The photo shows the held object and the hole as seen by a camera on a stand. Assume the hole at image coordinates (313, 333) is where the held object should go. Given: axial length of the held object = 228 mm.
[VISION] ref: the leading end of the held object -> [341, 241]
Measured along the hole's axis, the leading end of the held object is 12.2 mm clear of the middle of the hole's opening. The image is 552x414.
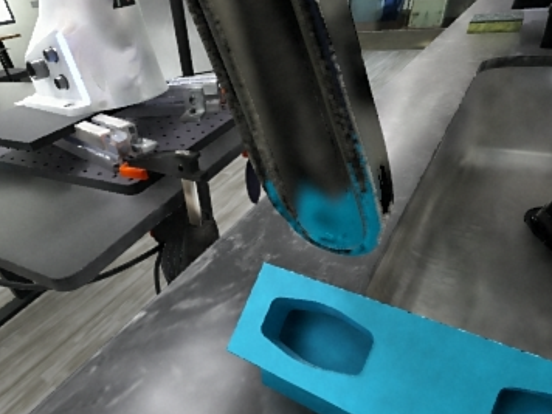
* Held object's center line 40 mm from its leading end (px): [291, 92]
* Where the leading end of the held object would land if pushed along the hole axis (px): [346, 258]
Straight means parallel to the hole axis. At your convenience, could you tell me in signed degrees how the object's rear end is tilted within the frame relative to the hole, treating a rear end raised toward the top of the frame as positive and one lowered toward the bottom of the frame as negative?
+4°
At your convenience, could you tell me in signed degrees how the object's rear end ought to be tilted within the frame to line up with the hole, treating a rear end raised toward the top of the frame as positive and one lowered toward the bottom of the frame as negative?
-4°
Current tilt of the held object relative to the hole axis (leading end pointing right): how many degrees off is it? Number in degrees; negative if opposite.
+1
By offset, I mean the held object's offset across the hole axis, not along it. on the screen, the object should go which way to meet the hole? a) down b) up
a
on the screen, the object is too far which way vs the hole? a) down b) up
b
